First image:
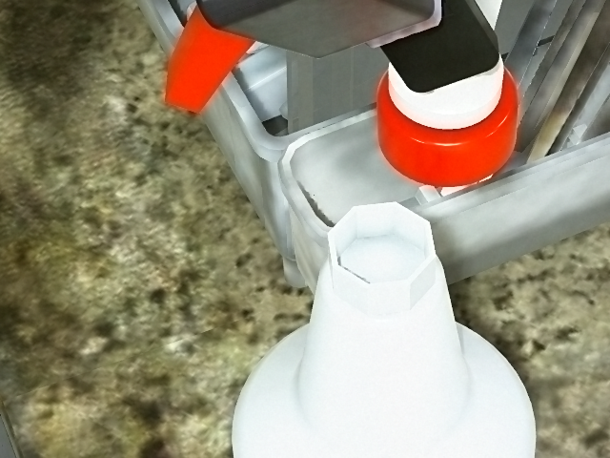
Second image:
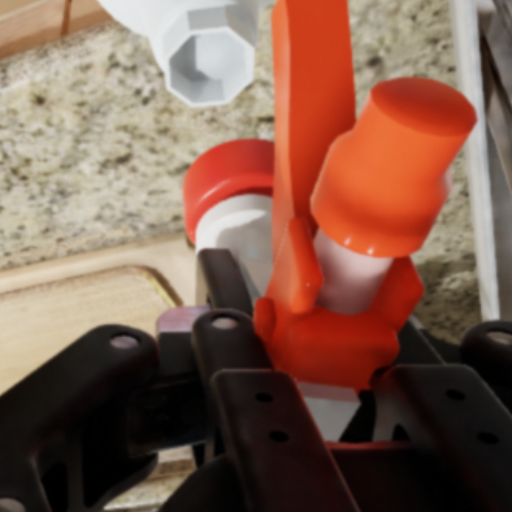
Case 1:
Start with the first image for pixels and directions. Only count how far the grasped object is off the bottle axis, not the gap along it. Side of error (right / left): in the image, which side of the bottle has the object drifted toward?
Right
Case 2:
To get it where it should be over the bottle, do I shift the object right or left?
left
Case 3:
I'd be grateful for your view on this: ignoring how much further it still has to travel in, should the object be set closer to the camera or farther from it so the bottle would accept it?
closer
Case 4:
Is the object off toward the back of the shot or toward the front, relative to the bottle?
Toward the back
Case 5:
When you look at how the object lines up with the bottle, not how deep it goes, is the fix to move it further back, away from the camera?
No
